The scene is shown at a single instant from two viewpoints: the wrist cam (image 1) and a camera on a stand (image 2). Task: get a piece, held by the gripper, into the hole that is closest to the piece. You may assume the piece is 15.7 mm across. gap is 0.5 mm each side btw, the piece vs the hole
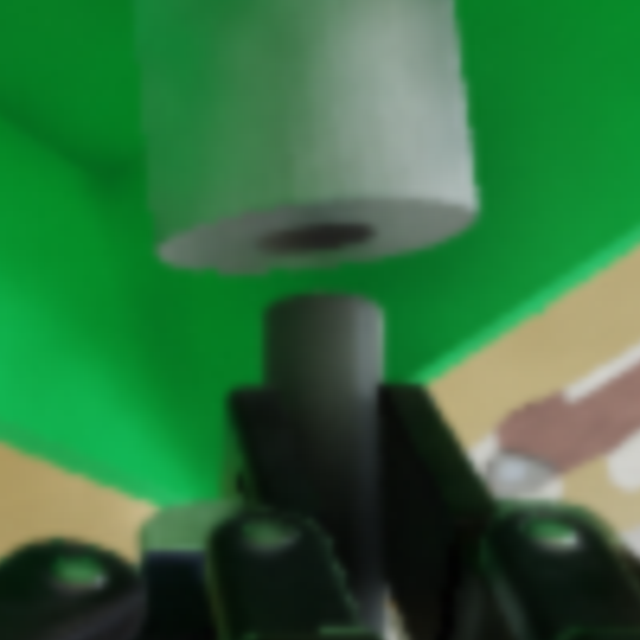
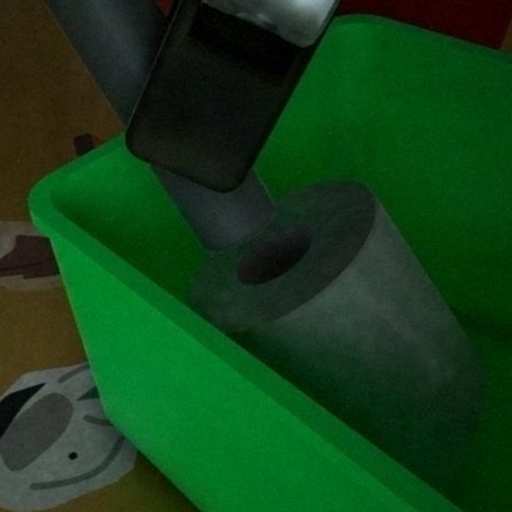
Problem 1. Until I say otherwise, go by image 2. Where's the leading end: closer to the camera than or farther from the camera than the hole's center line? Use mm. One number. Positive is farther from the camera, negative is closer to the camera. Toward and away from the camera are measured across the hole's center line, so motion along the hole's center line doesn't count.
0.0

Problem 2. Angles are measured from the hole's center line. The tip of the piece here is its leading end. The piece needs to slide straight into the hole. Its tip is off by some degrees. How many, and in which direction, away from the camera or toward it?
5 degrees, toward the camera.

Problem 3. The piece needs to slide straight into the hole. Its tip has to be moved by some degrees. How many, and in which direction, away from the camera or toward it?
5 degrees, away from the camera.

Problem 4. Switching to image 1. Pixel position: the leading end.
[320, 303]

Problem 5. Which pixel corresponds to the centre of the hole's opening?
[313, 239]

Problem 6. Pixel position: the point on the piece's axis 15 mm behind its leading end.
[321, 414]

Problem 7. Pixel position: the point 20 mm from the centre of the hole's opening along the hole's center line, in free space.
[328, 389]

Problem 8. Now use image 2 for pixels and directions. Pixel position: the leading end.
[241, 230]

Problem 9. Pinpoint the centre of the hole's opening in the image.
[273, 254]

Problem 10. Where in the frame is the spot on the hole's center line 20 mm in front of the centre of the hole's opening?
[216, 177]

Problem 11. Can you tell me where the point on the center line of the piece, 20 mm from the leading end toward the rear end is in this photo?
[187, 143]

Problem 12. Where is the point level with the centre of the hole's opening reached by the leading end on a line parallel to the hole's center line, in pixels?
[264, 261]

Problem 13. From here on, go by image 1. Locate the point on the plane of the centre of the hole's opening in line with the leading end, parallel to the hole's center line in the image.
[314, 242]
